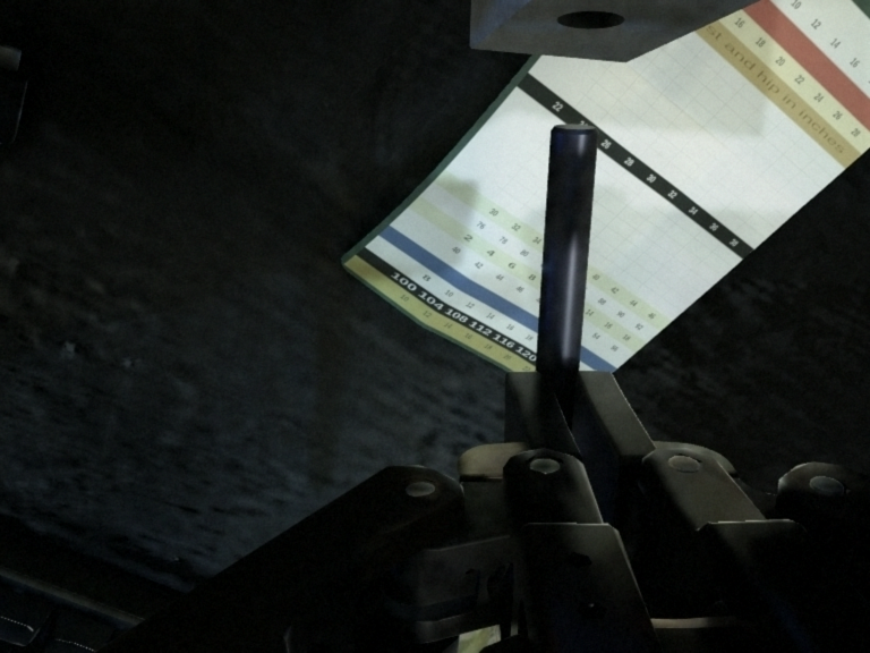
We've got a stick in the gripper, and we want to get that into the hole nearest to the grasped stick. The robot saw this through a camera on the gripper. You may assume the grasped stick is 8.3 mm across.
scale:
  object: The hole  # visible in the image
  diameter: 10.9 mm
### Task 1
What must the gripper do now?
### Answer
Swing the stick's back end 15 deg closer to the camera, pivoting on its leading end. Shift the stick 1.7 mm right and 8.5 mm closer to the camera. Then push it straight in.
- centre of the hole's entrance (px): (590, 20)
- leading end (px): (574, 126)
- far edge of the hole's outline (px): (589, 28)
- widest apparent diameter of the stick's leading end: 48 px
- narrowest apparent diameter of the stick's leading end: 6 px
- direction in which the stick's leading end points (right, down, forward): [0.02, -0.94, -0.34]
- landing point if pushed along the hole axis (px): (579, 33)
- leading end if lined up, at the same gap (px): (585, 119)
